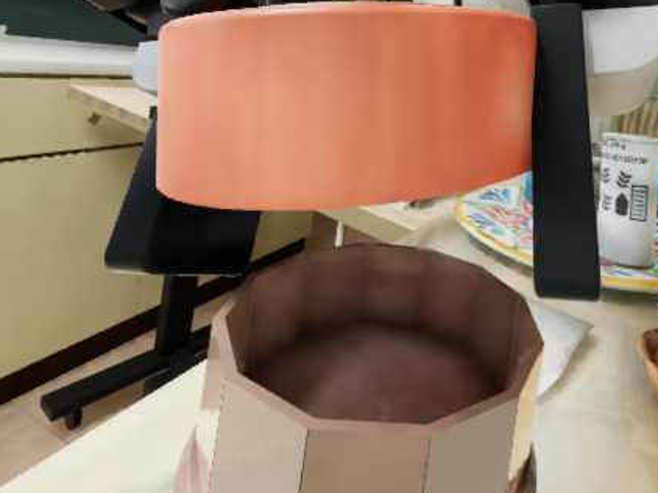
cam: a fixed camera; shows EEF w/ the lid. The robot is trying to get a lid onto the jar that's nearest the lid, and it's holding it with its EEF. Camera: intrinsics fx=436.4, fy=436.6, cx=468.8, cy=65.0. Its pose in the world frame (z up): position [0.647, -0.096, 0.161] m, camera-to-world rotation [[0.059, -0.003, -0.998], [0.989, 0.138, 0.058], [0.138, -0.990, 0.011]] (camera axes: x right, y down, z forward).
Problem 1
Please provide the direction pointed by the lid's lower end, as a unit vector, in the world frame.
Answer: [0.01, 0.17, -0.98]
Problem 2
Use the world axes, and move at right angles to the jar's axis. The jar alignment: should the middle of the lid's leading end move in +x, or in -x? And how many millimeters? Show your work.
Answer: Move right ≈ 6.0 mm, along [-0.09, 1.00, 0.00]
Move away from the camera ≈ -0.4 mm, along [-1.00, -0.09, 0.00]
x: 6.0 × -0.09 + -0.4 × -1.0 = -0.1 mm
=> -x, 0.1 mm
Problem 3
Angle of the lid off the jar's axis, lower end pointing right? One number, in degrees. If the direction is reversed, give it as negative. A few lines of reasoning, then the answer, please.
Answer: Lower end at (371, 154)
20 mm back along its center line: (366, 27)
If it were straight, that would be at (389, 28)
The difference has a component of 22.2 px left
At about 6.47 px/mm, that's 22.2 / 6.47 = 3.4 mm
Its back end leans asin(3.4 / 20) = 10° that way, so its lower end points right
=> 10
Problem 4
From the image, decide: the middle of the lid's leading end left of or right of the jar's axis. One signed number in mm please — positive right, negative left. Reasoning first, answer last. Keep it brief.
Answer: Lower end at (371, 154), jar at (388, 306)
Gap along the axis ≈ 23.6 mm
Pushed straight on, it lands at (350, 303)
Its miss has a component of 38.6 px left
Scale that way ≈ 6.44 px/mm
Offset = 38.6 / 6.44 = 6.0 mm
=> -6.0
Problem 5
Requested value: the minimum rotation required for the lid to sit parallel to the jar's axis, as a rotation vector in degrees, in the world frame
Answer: [-10, 0, 0]
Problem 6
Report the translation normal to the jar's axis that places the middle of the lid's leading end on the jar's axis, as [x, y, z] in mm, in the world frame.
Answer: [-0.2, 6.0, 0.0]
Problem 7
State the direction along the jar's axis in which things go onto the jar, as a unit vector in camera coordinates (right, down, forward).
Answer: [-0.14, 0.99, -0.01]
